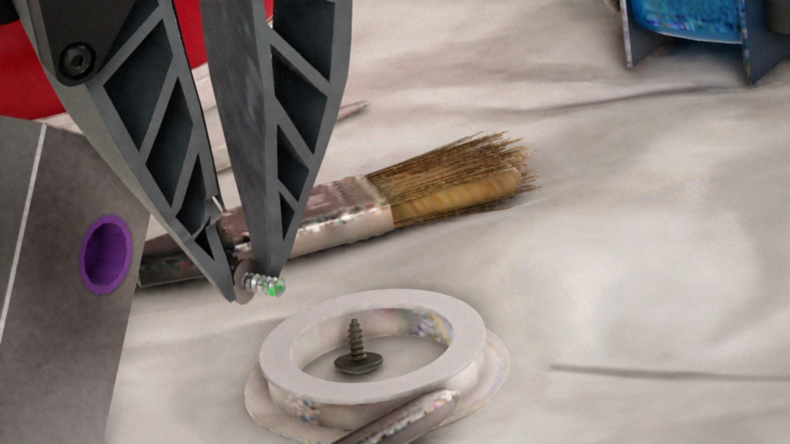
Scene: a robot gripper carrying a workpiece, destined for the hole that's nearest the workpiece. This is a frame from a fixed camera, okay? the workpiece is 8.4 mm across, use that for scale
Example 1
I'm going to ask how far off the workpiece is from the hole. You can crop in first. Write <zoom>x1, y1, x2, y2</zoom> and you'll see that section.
<zoom>0, 80, 350, 430</zoom>
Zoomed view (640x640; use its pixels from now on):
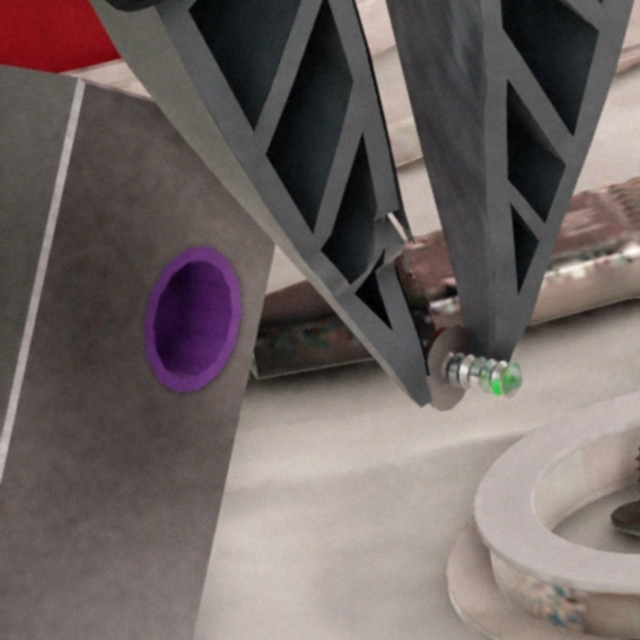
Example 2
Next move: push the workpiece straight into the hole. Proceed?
Not yet. Swing the workpiece's back end 4 deg to the near side, pivoting on its leading end. Shift the workpiece 5 mm to the near side. Then slide it straight in.
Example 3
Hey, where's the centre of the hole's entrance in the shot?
(193, 319)
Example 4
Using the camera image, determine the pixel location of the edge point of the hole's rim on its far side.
(230, 326)
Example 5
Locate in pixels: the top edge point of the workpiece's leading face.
(438, 323)
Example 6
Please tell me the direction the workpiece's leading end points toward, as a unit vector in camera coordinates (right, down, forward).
[-0.86, -0.15, 0.49]
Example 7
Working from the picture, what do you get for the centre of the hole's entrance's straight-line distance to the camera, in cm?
48.5 cm
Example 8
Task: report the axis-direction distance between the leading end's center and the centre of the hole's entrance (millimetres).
25
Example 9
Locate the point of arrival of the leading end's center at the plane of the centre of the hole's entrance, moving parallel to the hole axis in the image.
(227, 324)
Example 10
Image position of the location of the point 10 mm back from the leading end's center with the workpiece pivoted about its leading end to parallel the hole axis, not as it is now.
(515, 381)
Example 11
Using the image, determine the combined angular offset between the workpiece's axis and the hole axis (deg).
4
